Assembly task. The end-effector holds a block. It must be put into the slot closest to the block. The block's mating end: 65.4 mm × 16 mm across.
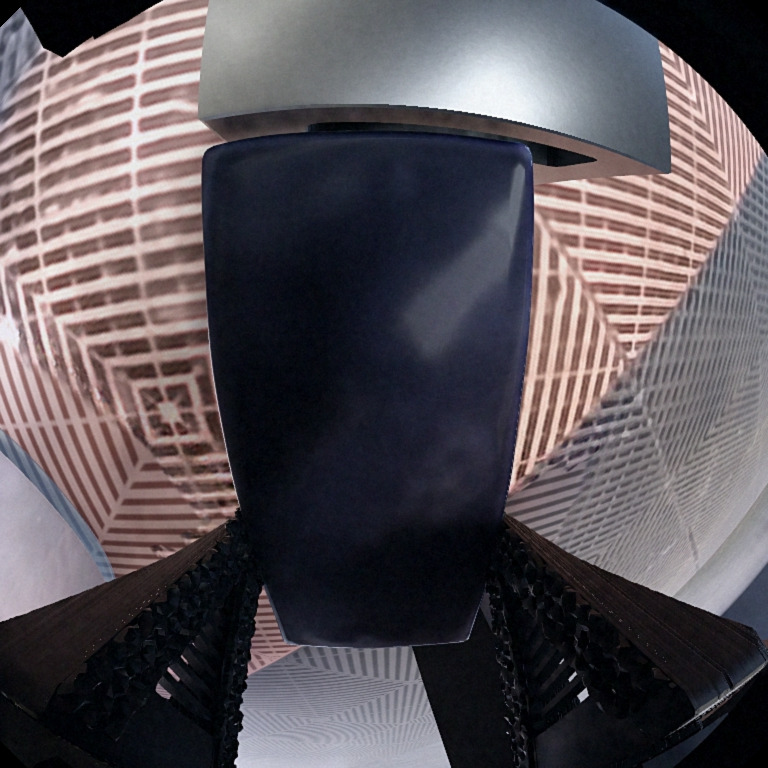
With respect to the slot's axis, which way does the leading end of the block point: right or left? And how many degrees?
0°

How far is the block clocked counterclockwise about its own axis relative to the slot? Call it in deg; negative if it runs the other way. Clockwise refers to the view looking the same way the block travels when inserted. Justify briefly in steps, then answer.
Across its leading end, its midline runs from (216, 152) to (516, 147)
Matched to the slot, that would run from (209, 147) to (508, 152)
So it's rolled about 8° counterclockwise
Answer: 8

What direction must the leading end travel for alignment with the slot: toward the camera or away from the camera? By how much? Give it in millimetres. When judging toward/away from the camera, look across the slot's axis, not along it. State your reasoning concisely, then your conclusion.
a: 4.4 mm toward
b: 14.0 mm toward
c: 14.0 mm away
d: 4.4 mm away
Leading end at (365, 137), slot at (459, 141)
Gap along the axis ≈ 2.8 mm
Pushed straight in, it lands at (365, 124)
Its miss has a component of 16.4 px toward the camera
Scale that way ≈ 1.17 px/mm
Offset = 16.4 / 1.17 = 14.0 mm
Answer: c

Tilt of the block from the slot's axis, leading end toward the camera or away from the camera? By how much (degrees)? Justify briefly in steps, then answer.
Leading end at (365, 137)
50 mm back along its center line: (367, 374)
If it were straight, that would be at (368, 367)
The difference has a component of 8.5 px toward the camera
At about 1.8 px/mm, that's 8.5 / 1.8 = 4.7 mm
Its back end leans asin(4.7 / 50) = 5° that way, so its leading end points away from the camera
Answer: 5° away

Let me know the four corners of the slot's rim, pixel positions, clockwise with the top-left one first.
(304, 123), (602, 160), (556, 168), (308, 147)

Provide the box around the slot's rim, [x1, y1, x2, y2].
[304, 123, 602, 168]

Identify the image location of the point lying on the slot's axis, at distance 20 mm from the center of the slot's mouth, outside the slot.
(459, 220)

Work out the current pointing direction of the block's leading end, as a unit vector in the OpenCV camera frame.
[-0.01, -0.95, -0.32]
